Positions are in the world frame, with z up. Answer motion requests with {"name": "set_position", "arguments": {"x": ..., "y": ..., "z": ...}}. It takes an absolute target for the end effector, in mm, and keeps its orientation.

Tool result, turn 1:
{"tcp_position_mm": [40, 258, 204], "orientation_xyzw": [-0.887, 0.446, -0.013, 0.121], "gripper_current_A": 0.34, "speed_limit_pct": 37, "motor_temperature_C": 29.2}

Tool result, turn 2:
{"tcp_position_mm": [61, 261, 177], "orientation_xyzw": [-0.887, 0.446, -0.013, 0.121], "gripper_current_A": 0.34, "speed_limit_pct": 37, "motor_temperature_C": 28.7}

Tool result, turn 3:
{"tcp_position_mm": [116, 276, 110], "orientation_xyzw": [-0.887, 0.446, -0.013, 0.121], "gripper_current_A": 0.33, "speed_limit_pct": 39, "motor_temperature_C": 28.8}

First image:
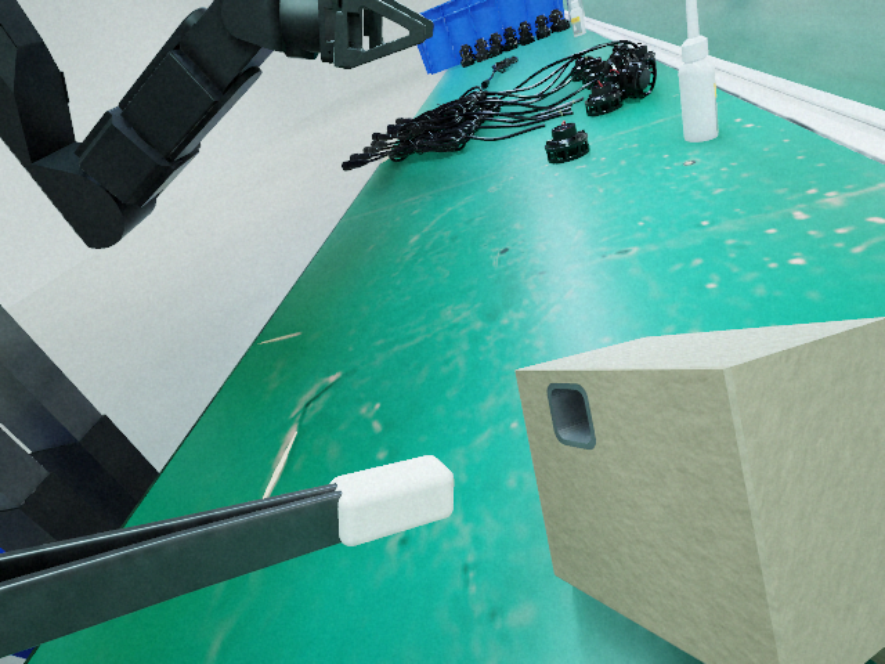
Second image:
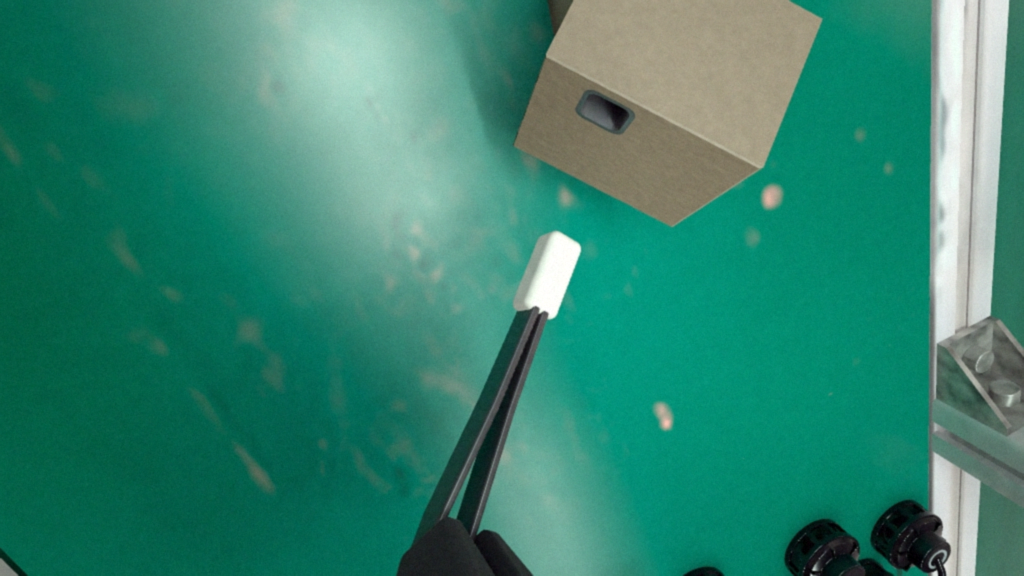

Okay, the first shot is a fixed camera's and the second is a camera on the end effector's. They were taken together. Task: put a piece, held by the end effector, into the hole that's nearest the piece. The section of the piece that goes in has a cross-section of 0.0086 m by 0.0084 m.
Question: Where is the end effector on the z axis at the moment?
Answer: 110 mm
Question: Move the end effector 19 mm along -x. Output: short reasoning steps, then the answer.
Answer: Now at [116, 276, 110]
Move by [-19, 0, 0]
x: 116 - 19 = 97
y: 276 + 0 = 276
z: 110 + 0 = 110
=> {"name": "set_position", "arguments": {"x": 97, "y": 276, "z": 110}}
